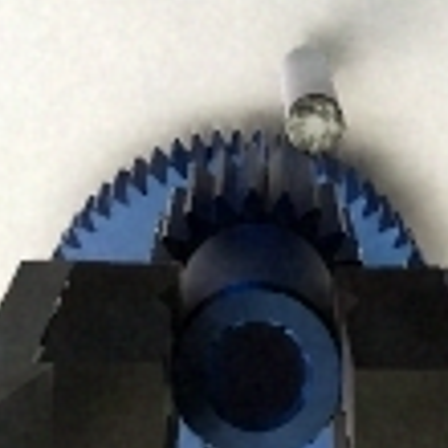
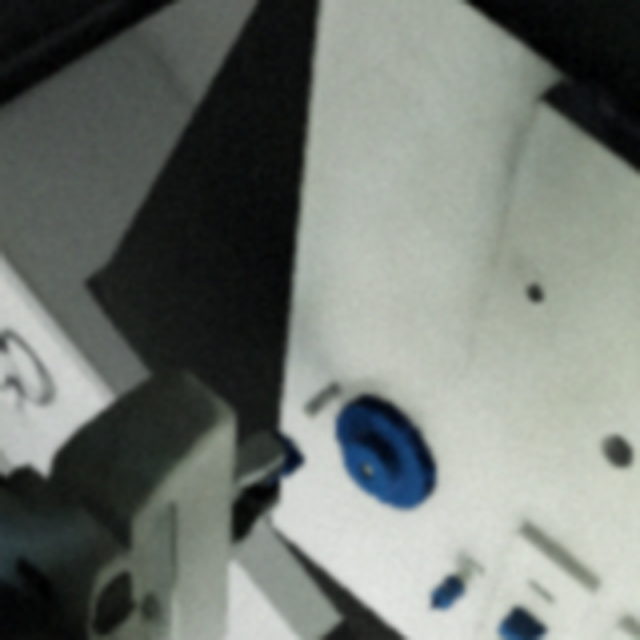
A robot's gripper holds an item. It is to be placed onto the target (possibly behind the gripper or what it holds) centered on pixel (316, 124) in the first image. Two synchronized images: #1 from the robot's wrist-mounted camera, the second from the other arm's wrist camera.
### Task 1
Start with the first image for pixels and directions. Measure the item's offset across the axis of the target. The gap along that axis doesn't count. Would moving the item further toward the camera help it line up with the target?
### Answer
Yes
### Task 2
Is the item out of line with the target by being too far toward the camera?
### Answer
No
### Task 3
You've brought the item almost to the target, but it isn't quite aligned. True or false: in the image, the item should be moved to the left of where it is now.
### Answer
False
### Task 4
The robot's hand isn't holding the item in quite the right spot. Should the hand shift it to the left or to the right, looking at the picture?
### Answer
It should shift it to the right.
